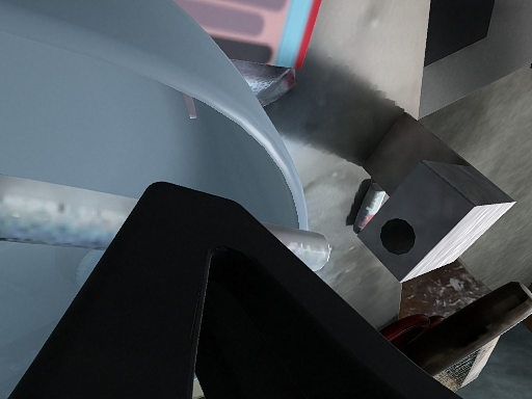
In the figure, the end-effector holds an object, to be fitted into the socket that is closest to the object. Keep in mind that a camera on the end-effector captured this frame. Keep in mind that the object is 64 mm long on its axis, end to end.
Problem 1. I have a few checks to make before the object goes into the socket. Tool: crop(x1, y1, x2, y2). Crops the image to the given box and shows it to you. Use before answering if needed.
crop(210, 160, 440, 390)
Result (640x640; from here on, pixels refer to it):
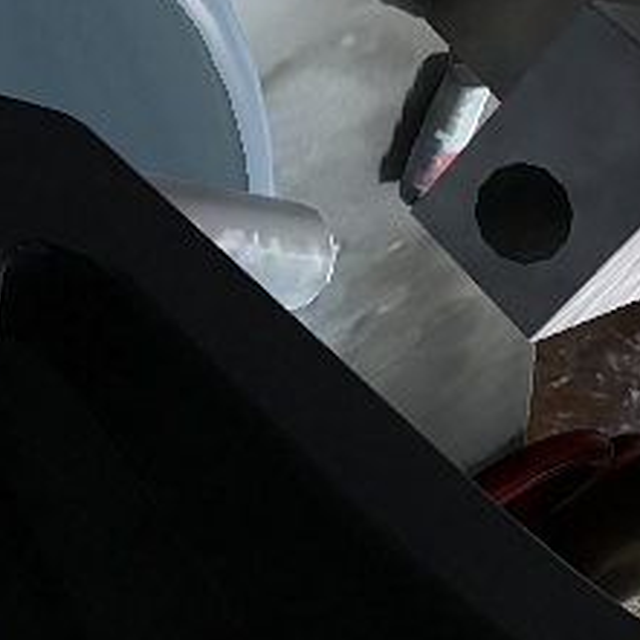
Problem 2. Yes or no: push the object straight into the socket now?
No. Swing the object's rear end 13 degrees toward the bottom of the picture and 7 degrees toward the viewer, pivoting on its leading end. Then guide it straight in.
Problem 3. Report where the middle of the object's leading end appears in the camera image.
(305, 257)
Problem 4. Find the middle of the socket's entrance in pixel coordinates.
(522, 213)
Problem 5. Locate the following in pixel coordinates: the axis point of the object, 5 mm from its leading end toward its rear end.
(253, 250)
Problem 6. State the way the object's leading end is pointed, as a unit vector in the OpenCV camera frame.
[0.78, 0.18, 0.59]
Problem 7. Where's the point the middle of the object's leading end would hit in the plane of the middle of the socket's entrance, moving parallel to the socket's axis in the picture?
(521, 213)
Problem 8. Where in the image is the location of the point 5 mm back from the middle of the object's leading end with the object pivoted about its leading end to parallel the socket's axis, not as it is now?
(261, 266)
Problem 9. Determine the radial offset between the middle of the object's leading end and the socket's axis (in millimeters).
0.1
